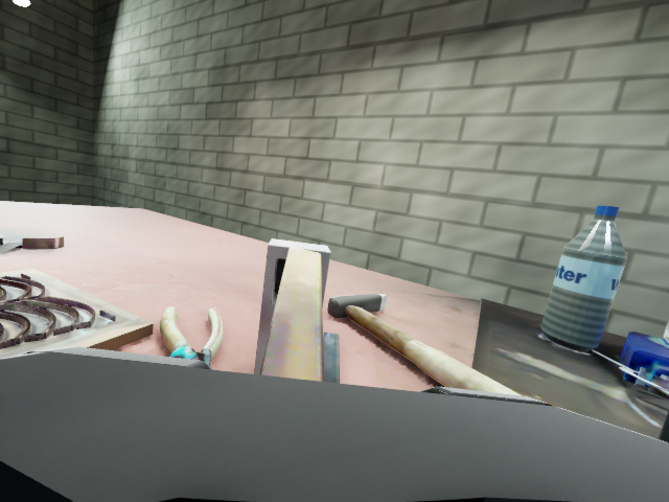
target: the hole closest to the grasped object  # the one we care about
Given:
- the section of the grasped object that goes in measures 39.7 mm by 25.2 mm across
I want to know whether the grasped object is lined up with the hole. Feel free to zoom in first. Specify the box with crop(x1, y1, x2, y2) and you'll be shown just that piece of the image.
crop(170, 180, 410, 420)
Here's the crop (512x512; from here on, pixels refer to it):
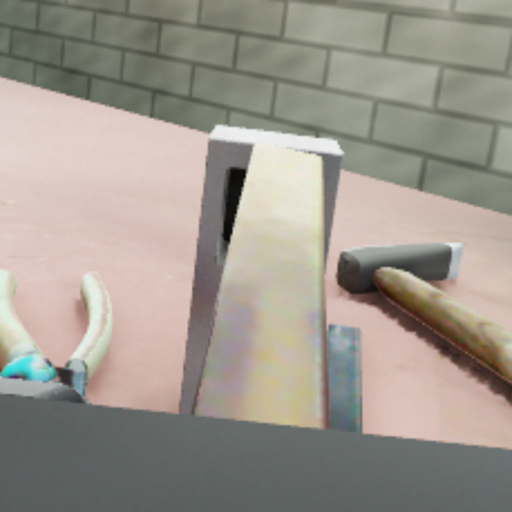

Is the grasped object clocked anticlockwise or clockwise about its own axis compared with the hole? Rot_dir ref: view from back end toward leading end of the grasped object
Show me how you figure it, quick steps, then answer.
Across its leading end, its midline runs from (244, 187) to (309, 201)
Matched to the hole, that would run from (244, 190) to (310, 198)
So it's rolled about 6° clockwise
Answer: Clockwise

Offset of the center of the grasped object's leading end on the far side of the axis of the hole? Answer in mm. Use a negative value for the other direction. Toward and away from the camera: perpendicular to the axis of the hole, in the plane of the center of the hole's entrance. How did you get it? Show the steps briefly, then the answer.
Leading end at (277, 194), hole at (254, 219)
Gap along the axis ≈ 19.4 mm
Pushed straight in, it lands at (277, 182)
Its miss has a component of 38.9 px nearer to the camera
Scale that way ≈ 2.38 px/mm
Offset = 38.9 / 2.38 = 16.3 mm
Answer: -16.3

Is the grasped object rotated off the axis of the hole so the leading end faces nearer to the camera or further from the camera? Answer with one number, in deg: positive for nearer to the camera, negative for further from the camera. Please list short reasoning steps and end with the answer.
If it were straight, the grasped object would be seen about 15° from end-on
It's seen about 28° from end-on
Its back end leans 28 - 15 = 13° further from the camera, so its leading end points nearer to the camera
Answer: 13

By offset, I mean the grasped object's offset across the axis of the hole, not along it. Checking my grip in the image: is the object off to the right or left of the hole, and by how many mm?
Right, 8.2 mm

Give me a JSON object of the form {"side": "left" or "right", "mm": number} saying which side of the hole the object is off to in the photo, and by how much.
{"side": "right", "mm": 8.2}

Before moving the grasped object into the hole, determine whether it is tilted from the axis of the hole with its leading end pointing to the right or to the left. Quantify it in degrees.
Right, 2°

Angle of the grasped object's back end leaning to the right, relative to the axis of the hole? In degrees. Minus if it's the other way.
-2

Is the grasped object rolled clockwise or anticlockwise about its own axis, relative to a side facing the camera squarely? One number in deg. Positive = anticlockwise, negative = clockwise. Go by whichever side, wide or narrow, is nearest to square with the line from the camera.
-7
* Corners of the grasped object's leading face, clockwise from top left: (255, 139), (323, 155), (297, 245), (233, 232)
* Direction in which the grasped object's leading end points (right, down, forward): [-0.06, -0.40, 0.92]
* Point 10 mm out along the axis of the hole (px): (253, 227)
